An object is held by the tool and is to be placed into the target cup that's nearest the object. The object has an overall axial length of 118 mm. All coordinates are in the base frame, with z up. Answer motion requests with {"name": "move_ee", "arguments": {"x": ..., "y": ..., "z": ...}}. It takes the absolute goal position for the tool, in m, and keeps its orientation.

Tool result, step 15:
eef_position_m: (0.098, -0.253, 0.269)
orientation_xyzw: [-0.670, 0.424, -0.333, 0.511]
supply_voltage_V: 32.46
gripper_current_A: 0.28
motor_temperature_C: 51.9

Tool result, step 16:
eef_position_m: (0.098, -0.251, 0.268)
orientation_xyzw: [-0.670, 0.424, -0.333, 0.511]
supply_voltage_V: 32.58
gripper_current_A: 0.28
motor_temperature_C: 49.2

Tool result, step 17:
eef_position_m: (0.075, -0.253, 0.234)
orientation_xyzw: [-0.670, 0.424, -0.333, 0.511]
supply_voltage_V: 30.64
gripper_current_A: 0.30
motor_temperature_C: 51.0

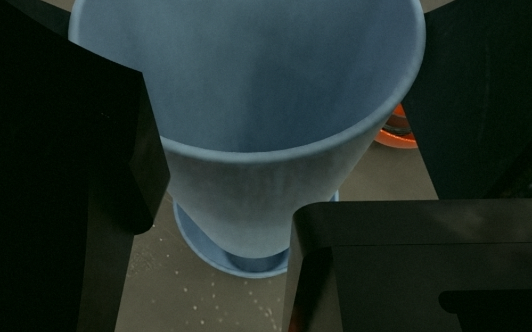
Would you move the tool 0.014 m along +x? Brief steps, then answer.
Now at (0.075, -0.253, 0.234)
Move by (0.014, 0.000, 0.000)
x: 0.075 + 0.014 = 0.089
y: -0.253 + 0.000 = -0.253
z: 0.234 + 0.000 = 0.234
=> {"name": "move_ee", "arguments": {"x": 0.089, "y": -0.253, "z": 0.234}}
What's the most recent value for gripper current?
0.30 A
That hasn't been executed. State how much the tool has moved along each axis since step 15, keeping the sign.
(-0.023, 0.000, -0.035)
